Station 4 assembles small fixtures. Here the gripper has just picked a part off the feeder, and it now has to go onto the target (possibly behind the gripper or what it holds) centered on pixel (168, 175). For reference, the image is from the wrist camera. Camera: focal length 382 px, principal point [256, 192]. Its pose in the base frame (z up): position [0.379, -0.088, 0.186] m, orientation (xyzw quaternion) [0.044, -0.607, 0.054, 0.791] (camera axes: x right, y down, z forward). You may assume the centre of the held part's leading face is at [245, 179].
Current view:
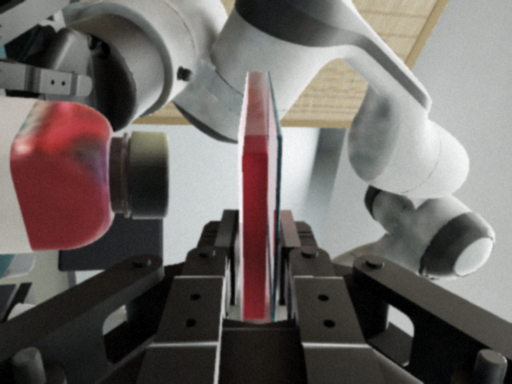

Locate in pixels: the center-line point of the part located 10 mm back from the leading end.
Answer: [264, 180]

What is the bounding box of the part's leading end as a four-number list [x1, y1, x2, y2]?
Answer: [237, 70, 248, 344]

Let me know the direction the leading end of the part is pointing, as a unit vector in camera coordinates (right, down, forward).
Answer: [-1.00, -0.01, 0.00]

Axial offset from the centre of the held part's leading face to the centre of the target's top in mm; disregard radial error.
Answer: 37 mm

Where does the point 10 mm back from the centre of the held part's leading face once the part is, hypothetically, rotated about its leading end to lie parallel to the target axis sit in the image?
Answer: [264, 180]

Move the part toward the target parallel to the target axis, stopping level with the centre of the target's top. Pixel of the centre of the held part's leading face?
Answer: [169, 178]

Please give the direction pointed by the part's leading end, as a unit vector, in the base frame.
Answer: [-0.26, -0.04, -0.97]

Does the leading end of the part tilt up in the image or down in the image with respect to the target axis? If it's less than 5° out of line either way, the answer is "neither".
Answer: neither

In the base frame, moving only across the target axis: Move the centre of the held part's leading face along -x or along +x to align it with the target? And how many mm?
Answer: Hard to tell from this view: somewhere between 17 mm -x and 5 mm -x. I'd look again from closer, or from another side.

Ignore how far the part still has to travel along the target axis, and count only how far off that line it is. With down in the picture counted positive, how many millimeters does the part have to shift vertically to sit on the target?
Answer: -2 mm

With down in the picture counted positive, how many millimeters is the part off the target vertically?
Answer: 2 mm

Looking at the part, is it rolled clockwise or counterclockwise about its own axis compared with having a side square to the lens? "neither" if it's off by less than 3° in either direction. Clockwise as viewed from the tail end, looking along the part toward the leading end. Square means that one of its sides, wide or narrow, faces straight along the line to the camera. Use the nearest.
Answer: counterclockwise

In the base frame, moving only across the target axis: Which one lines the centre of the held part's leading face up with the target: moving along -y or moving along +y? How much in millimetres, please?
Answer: 3 mm -y

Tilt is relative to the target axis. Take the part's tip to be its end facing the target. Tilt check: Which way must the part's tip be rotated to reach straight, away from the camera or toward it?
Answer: The tip must be rotated 15° toward the camera.

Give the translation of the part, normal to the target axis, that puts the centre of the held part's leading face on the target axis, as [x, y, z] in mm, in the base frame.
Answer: [-9.1, -3.4, 0.0]
